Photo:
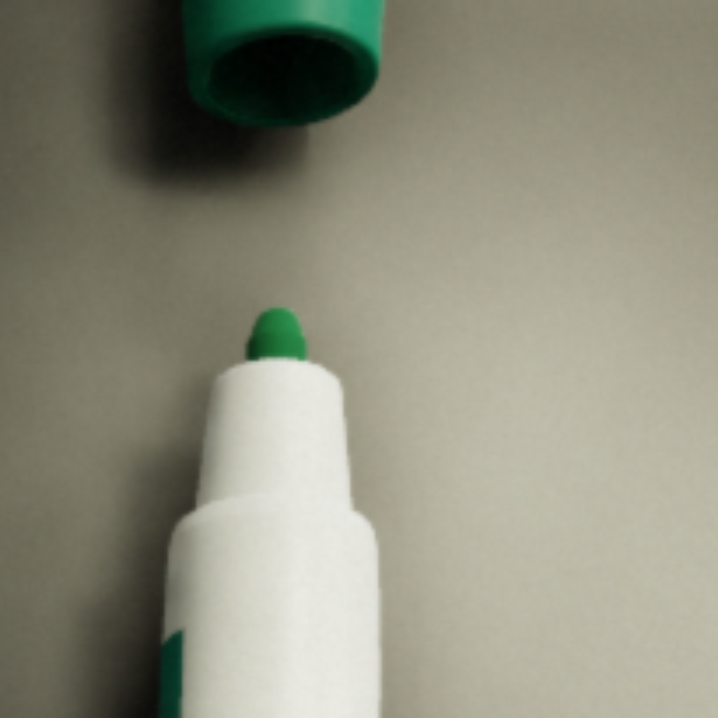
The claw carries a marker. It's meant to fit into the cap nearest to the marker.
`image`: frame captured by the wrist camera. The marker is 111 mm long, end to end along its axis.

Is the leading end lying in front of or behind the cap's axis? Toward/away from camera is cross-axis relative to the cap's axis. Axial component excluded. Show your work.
Leading end at (277, 314), cap at (282, 80)
Gap along the axis ≈ 22.0 mm
Pushed straight in, it lands at (284, 90)
Its miss has a component of 9.8 px away from the viewer
Scale that way ≈ 6.5 px/mm
Offset = 9.8 / 6.5 = 1.5 mm
=> Behind
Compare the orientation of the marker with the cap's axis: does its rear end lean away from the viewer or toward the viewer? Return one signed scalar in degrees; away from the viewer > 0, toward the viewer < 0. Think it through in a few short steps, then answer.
If it were straight, the marker would be seen about 62° from end-on
It's seen about 60° from end-on
Its rear end leans 62 - 60 = 2° toward the viewer, so its leading end points away from the viewer
=> -2
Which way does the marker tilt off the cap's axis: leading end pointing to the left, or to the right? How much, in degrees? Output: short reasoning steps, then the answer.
Leading end at (277, 314)
30 mm back along its center line: (270, 638)
If it were straight, that would be at (267, 642)
The difference has a component of 2.2 px to the right
At about 12.16 px/mm, that's 2.2 / 12.16 = 0.2 mm
Its rear end leans asin(0.2 / 30) = 0° that way
=> 0°
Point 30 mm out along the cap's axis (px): (273, 392)
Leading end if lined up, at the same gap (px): (276, 306)
